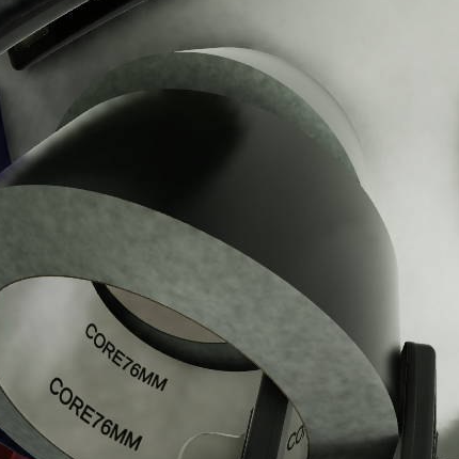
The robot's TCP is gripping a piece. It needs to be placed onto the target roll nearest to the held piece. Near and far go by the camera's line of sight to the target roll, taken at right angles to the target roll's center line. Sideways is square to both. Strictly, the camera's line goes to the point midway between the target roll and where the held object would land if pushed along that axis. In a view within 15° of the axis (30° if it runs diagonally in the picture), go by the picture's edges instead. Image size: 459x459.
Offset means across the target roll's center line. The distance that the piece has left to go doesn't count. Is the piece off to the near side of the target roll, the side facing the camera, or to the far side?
far
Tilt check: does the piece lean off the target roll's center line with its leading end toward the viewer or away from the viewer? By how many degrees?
Toward, 9.5°
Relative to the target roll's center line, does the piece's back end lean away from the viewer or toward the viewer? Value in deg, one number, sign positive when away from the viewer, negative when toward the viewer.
+9.5
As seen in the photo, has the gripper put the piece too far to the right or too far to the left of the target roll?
It has put it too far to the right.
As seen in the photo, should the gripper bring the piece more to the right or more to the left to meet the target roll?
It should bring it more to the left.
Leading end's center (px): [198, 279]
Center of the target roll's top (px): [188, 235]
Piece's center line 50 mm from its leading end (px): [133, 414]
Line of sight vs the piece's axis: 43.2°
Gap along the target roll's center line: 11 mm
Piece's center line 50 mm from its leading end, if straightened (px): [128, 384]
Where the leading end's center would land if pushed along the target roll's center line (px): [209, 264]
